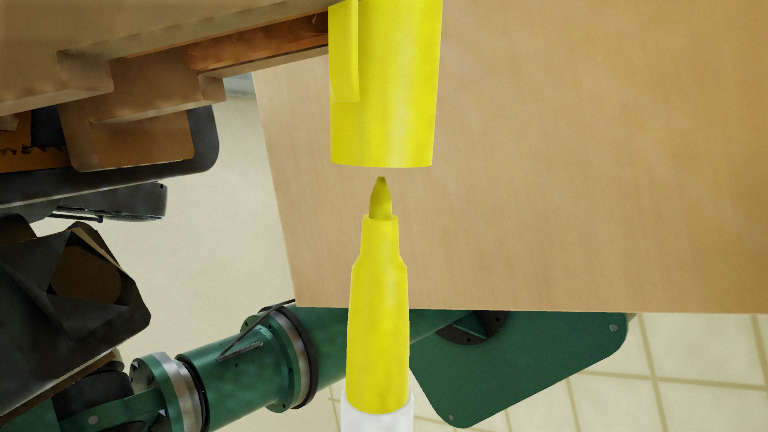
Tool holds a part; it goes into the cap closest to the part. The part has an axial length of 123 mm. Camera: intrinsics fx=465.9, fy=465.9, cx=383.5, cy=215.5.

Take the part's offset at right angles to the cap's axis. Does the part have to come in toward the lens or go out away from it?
in

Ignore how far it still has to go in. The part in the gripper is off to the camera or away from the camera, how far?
Away from the camera, 6 mm.

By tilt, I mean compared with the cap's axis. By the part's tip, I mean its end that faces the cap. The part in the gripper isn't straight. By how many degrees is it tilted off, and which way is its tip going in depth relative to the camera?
4°, tip toward the camera

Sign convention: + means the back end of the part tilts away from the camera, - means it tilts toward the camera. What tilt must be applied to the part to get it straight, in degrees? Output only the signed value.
-4
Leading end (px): (381, 176)
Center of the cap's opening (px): (381, 162)
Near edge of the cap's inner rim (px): (380, 166)
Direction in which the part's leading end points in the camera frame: [0.02, -0.97, -0.26]
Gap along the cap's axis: 3 mm
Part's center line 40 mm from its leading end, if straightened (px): (373, 424)
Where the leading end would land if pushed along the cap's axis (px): (381, 159)
